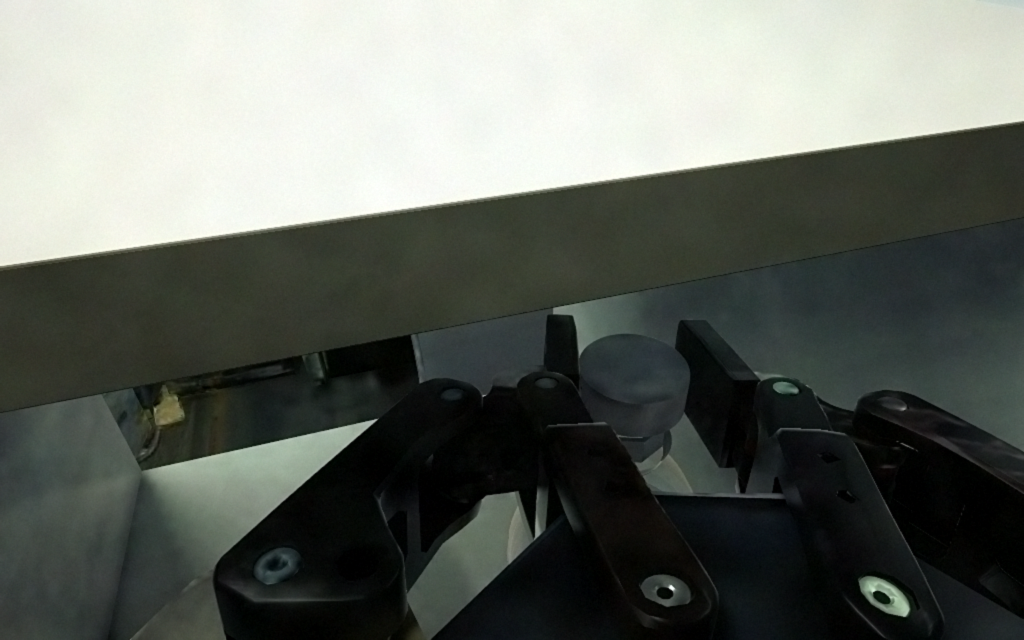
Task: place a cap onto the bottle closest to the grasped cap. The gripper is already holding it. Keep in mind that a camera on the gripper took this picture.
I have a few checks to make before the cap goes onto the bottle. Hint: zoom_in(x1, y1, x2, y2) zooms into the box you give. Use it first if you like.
zoom_in(510, 310, 700, 500)
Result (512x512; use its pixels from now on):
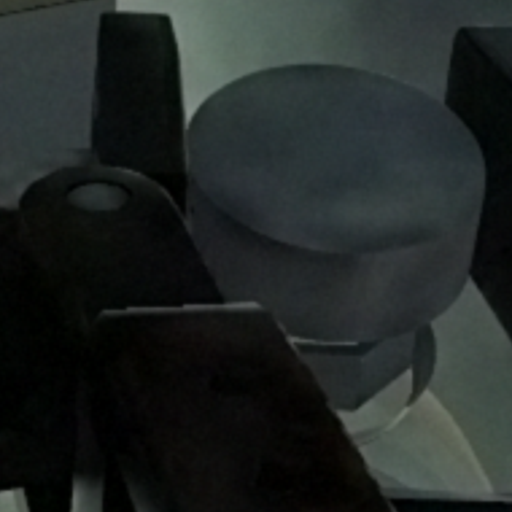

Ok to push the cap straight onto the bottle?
Not yet. Shift the cap 4.1 mm farther from the camera. Then slide it straight on.
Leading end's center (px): [321, 239]
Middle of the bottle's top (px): [308, 277]
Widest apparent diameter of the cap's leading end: 296 px
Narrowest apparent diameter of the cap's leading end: 193 px
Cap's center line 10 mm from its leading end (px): [332, 159]
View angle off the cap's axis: 48°
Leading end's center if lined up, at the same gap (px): [317, 210]
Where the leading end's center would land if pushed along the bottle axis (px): [312, 307]
